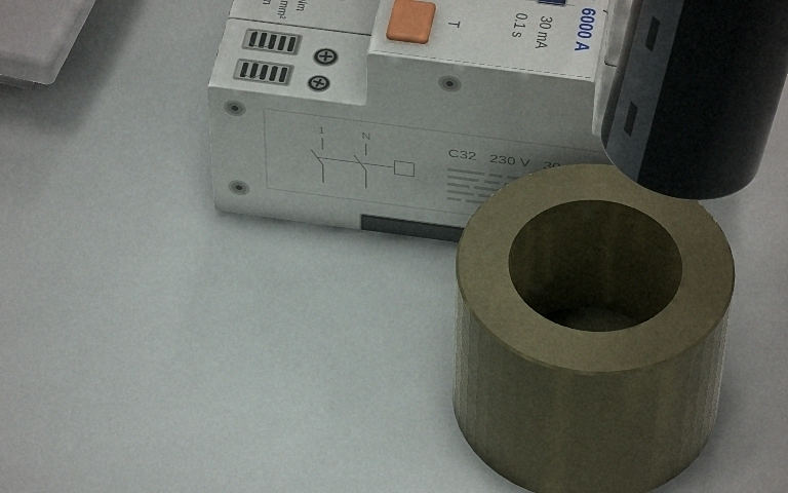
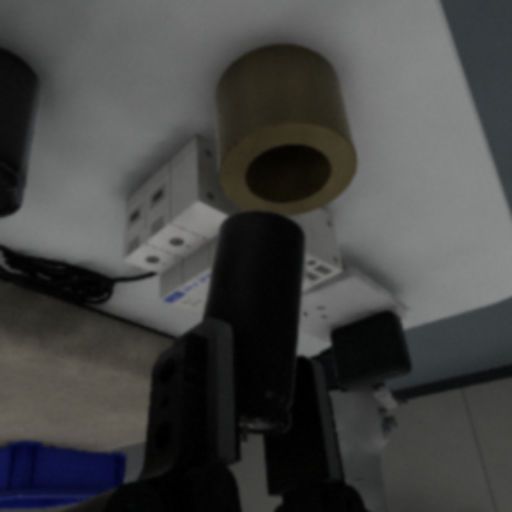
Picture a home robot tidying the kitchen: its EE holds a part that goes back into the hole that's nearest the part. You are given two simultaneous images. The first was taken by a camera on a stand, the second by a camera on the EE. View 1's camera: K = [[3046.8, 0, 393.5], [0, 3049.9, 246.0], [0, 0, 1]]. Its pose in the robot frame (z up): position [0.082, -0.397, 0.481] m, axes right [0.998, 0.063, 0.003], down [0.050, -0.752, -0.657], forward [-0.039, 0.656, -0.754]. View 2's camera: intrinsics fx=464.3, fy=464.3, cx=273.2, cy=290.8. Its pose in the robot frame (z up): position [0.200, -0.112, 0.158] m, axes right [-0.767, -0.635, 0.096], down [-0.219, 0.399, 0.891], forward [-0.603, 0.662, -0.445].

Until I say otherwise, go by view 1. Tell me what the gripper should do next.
Tilt the part's back end 7.3° left and 8.8° to the near side, pivoting on its leading end. Move the part 14 mm left and 3 mm to the near side. Then guide it straight in.
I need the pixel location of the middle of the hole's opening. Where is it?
x=595, y=264
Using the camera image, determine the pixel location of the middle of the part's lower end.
x=679, y=150
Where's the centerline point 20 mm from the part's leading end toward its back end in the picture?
x=702, y=65
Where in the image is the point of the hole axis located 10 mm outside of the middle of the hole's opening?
x=598, y=229
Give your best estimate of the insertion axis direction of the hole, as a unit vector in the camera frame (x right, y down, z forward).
[0.00, 0.66, 0.75]
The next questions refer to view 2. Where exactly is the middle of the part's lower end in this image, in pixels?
x=262, y=234
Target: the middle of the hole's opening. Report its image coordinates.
x=288, y=176
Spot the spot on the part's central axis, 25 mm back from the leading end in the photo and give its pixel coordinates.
x=254, y=301
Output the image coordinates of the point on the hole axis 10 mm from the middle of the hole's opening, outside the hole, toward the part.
x=291, y=196
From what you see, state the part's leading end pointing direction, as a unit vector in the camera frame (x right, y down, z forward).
[0.10, -0.90, 0.42]
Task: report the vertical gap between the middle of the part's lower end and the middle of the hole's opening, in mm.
30
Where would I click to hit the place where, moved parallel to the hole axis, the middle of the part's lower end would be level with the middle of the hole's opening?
x=255, y=166
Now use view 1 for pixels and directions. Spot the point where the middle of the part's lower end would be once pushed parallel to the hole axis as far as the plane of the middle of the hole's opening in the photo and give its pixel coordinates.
x=667, y=258
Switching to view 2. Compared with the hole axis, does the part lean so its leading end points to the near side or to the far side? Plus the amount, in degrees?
0.6° to the near side
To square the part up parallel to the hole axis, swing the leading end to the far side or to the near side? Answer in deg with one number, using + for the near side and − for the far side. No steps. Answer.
-0.6
